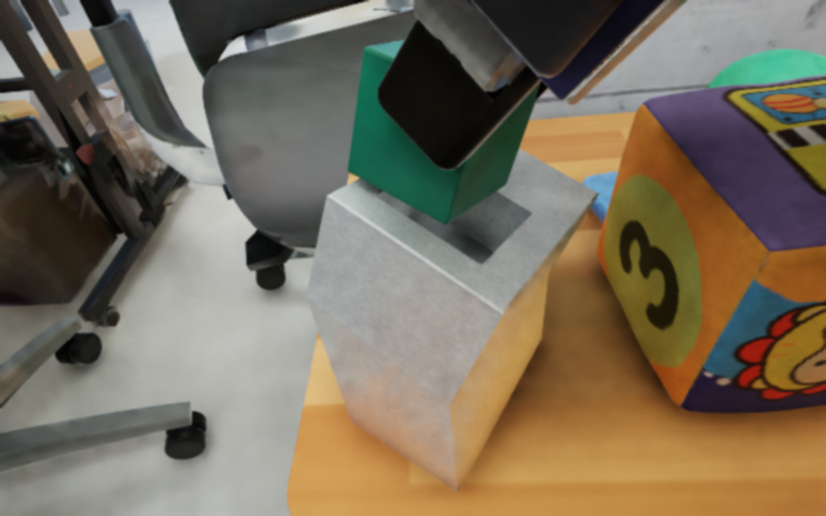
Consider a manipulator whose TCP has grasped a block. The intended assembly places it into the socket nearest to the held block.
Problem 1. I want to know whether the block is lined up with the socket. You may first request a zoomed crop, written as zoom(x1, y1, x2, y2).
zoom(180, 0, 610, 430)
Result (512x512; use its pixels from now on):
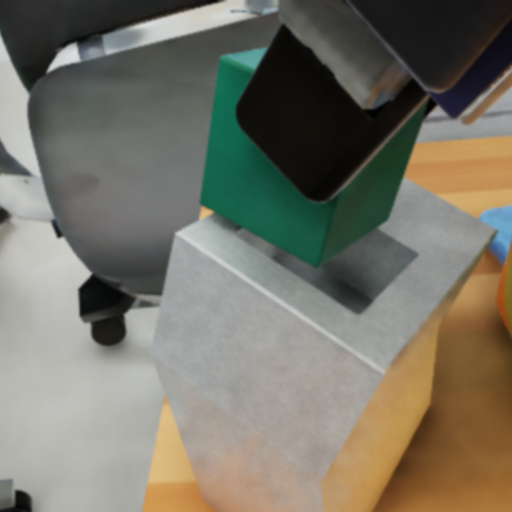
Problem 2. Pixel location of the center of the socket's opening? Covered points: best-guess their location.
(331, 244)
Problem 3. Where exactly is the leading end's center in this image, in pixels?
(297, 213)
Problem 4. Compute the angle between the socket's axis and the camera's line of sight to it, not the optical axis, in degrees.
57°
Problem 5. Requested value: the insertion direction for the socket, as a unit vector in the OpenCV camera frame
[-0.27, 0.72, 0.64]
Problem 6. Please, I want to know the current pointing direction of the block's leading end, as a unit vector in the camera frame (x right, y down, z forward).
[-0.19, 0.78, 0.60]
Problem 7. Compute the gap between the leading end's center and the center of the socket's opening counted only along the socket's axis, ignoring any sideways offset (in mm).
3.8 mm
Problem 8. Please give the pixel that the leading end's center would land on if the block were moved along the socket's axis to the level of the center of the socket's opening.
(291, 227)
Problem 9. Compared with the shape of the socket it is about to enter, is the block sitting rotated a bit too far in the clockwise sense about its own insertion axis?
Yes
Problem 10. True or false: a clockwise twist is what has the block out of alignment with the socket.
True
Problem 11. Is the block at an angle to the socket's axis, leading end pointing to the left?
No
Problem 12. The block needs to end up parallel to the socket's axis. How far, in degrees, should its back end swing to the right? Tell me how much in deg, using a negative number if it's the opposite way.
6
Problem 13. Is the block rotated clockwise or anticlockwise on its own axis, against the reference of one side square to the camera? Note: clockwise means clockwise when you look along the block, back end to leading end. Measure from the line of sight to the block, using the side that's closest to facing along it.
Clockwise
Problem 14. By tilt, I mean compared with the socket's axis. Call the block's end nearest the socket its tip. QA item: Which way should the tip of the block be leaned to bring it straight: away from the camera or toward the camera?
The tip should be leaned 3° away from the camera.
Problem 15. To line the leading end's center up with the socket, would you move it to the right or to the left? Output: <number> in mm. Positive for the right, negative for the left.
9.1
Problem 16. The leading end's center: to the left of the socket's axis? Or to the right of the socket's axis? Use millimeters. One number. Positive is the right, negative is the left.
-9.1
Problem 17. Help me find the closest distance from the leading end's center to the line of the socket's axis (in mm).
9.1 mm
